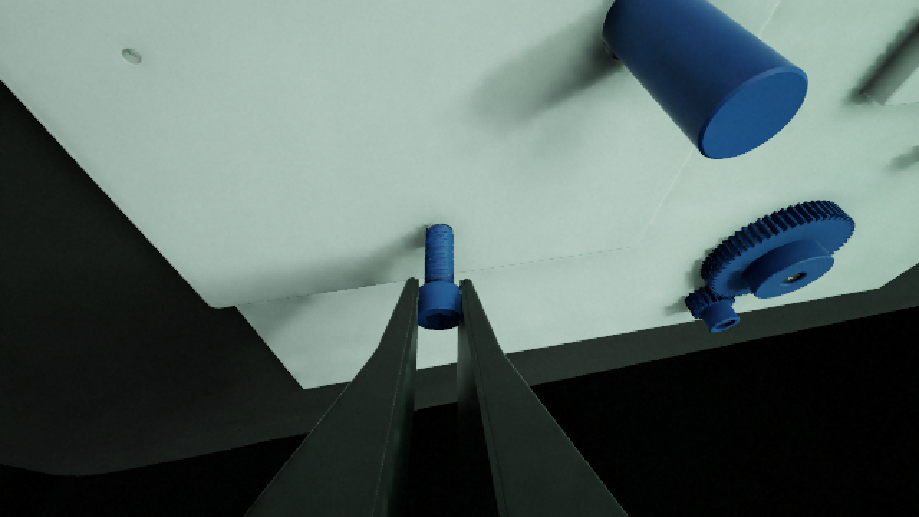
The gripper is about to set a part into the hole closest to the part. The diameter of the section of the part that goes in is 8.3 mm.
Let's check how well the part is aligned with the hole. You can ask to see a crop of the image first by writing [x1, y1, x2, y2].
[400, 160, 550, 310]
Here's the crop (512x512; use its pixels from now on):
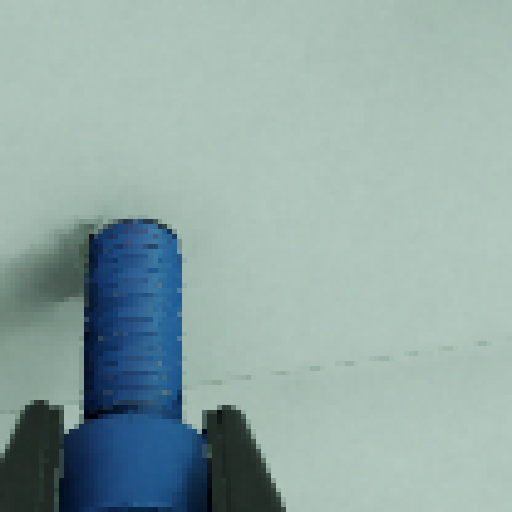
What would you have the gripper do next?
Swing the part's tail end 9.4 degrees right, pivoting on its leading end. Shift the part 0.5 mm left and 3.4 mm to the far side. Then slide it straight in.
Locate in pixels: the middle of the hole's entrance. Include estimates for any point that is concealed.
[128, 254]
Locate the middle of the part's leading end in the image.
[134, 251]
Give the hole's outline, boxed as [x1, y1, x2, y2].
[78, 220, 178, 286]
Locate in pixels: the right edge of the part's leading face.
[182, 247]
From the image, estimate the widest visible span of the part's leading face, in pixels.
97 px
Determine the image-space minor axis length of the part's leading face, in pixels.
59 px
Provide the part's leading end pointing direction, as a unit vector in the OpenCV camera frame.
[-0.03, -0.82, 0.57]
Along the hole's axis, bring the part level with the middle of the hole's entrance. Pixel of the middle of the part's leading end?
[129, 228]
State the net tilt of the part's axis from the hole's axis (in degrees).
9.5 degrees
